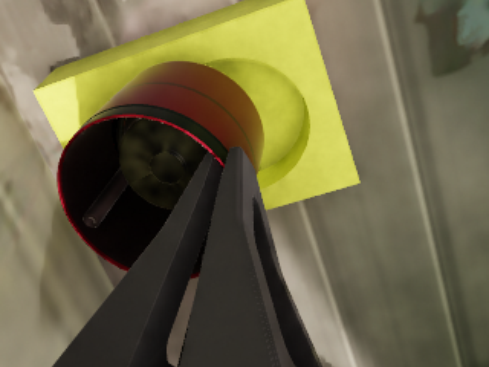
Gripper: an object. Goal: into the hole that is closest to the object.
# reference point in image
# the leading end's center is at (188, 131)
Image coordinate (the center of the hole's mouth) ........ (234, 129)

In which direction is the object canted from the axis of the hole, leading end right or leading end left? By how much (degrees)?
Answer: Right, 13°
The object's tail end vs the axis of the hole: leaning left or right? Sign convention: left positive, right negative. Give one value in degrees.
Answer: 13
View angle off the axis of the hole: 27°
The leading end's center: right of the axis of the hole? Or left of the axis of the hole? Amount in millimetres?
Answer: Left, 20.1 mm
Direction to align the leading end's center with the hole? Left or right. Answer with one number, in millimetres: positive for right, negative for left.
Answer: 20.1
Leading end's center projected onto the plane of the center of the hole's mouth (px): (189, 122)
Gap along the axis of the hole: 9.4 mm
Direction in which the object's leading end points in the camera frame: [0.25, -0.34, 0.91]
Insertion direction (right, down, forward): [0.03, -0.33, 0.94]
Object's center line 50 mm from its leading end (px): (145, 202)
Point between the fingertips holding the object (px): (231, 158)
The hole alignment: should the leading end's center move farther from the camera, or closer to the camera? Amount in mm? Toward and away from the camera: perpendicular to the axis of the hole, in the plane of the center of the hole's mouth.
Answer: Farther, 2.8 mm
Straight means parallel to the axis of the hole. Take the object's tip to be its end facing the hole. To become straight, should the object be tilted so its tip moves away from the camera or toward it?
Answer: It should be tilted so its tip moves away from the camera.
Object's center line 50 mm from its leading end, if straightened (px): (178, 202)
